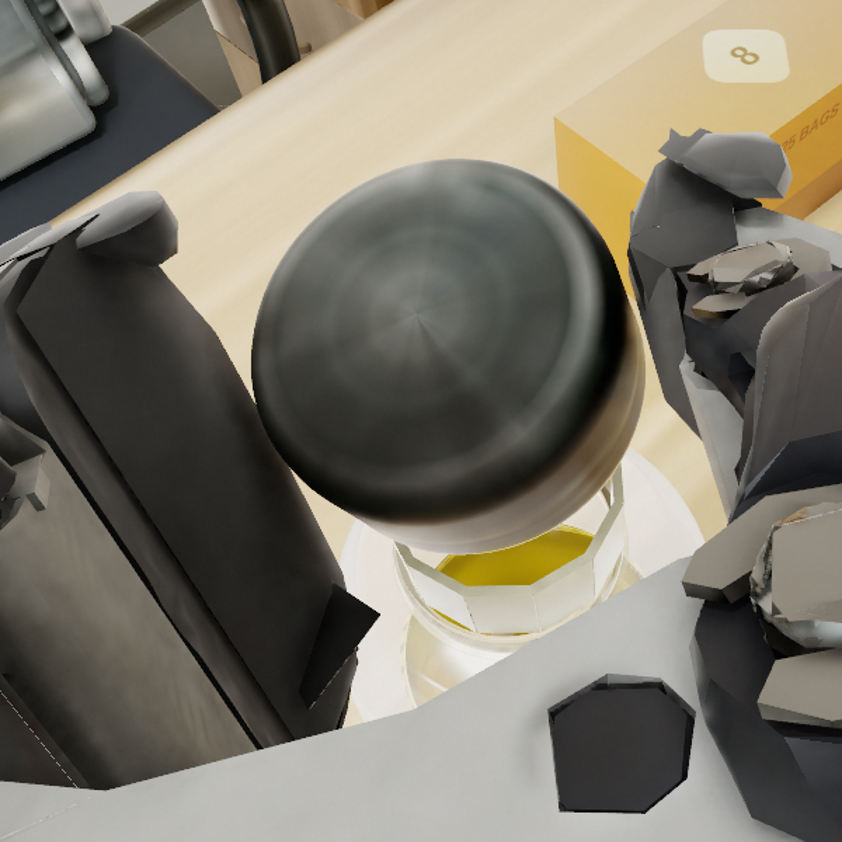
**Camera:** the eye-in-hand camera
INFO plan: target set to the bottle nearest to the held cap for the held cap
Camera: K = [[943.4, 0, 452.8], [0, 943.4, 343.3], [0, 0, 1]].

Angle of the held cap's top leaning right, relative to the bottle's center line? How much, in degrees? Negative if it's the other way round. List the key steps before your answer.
Lower end at [471, 381]
10 mm back along its center line: [445, 350]
If it were straight, that would be at [460, 334]
The difference has a component of 18.0 px left
At about 9.02 px/mm, that's 18.0 / 9.02 = 2.0 mm
Its top leans asin(2.0 / 10) = 12° that way, so its lower end points right
=> -12
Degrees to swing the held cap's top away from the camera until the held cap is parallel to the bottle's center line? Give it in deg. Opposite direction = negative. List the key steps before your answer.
Lower end at [471, 381]
10 mm back along its center line: [445, 350]
If it were straight, that would be at [460, 334]
The difference has a component of 10.3 px toward the camera
At about 7.36 px/mm, that's 10.3 / 7.36 = 1.4 mm
Its top leans asin(1.4 / 10) = 8° that way, so its lower end points away from the camera
=> 8
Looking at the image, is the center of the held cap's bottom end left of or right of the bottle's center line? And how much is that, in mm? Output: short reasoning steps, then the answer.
Lower end at [471, 381], bottle at [498, 477]
Gap along the axis ≈ 26.1 mm
Pushed straight on, it lands at [494, 478]
Its miss has a component of 4.2 px left
Scale that way ≈ 7.02 px/mm
Offset = 4.2 / 7.02 = 0.6 mm
=> Left, 0.6 mm
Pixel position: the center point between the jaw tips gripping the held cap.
[452, 308]
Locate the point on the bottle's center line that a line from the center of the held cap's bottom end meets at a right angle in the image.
[476, 380]
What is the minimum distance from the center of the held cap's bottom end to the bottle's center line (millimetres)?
0.6 mm
